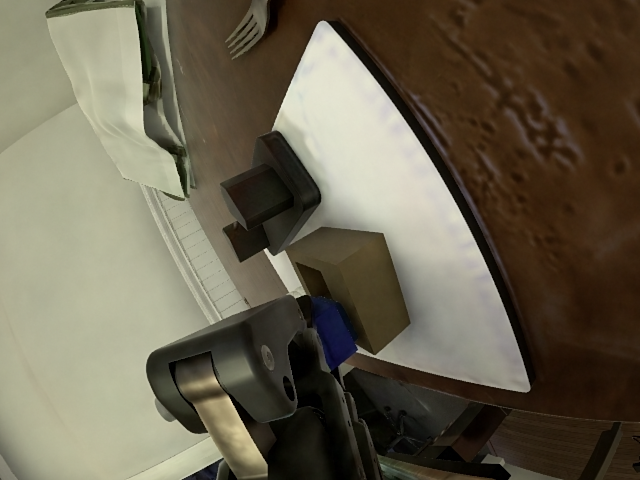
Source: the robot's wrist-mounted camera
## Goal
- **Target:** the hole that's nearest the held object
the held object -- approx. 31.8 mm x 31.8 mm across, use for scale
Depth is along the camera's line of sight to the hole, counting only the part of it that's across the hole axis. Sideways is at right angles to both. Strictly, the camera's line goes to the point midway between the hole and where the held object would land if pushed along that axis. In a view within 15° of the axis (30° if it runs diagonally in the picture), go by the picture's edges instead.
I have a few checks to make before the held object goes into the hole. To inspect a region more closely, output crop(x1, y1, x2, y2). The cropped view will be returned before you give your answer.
crop(240, 200, 420, 380)
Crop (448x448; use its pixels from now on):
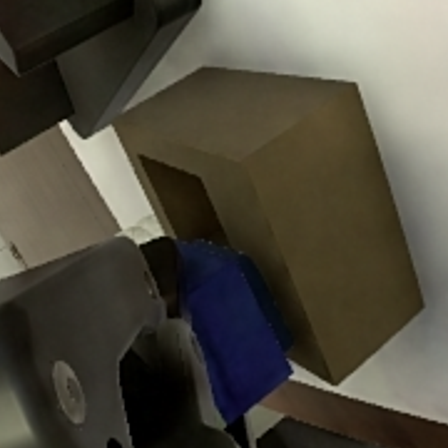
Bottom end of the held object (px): (245,291)
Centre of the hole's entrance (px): (191,220)
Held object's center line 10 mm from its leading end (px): (211,316)
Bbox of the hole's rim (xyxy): [136, 152, 251, 292]
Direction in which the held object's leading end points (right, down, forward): [0.78, -0.48, 0.41]
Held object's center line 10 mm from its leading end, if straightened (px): (211,316)
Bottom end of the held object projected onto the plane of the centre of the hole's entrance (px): (249,287)
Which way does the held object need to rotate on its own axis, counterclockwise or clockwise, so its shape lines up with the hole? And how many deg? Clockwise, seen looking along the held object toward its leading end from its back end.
7 degrees clockwise
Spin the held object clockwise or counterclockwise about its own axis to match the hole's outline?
Clockwise
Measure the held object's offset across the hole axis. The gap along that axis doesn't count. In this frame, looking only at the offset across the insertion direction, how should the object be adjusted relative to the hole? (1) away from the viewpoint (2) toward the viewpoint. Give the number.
1
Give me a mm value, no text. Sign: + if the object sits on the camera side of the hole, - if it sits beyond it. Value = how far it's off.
6.1
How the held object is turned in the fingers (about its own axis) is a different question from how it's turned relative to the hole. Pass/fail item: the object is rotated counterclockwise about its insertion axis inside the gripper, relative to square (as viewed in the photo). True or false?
True
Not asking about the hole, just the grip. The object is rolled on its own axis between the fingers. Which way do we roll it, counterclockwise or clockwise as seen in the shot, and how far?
Clockwise, 6°
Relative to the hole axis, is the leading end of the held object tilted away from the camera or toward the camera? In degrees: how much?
1 degree away
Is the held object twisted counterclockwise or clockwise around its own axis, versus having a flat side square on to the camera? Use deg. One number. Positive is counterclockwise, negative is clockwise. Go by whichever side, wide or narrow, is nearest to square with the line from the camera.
-29
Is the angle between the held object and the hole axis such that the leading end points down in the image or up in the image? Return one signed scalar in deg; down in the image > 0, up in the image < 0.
-1
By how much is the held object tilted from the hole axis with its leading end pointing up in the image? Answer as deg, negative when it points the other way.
1
